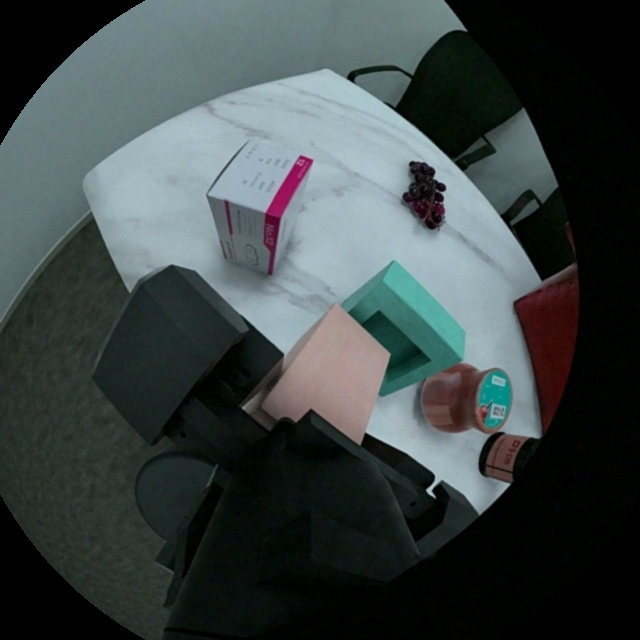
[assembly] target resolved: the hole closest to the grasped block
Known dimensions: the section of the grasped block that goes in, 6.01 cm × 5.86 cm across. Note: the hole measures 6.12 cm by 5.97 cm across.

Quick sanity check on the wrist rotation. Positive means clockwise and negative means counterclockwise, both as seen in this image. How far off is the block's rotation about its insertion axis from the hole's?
2°
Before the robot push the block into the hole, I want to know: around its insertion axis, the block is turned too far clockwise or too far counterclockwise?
Too far clockwise
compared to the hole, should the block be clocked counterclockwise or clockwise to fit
counterclockwise
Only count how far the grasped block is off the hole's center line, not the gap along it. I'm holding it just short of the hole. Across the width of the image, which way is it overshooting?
To the left.
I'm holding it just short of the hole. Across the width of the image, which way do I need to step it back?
To the right.
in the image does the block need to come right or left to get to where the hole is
right
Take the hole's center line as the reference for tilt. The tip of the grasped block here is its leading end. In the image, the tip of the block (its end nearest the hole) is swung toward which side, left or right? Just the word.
left
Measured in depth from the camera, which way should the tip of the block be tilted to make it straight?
Toward the camera
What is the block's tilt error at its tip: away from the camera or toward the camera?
The tip is off by 7° away from the camera.
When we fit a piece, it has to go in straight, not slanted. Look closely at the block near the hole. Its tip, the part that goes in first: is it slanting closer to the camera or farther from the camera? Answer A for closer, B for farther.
B
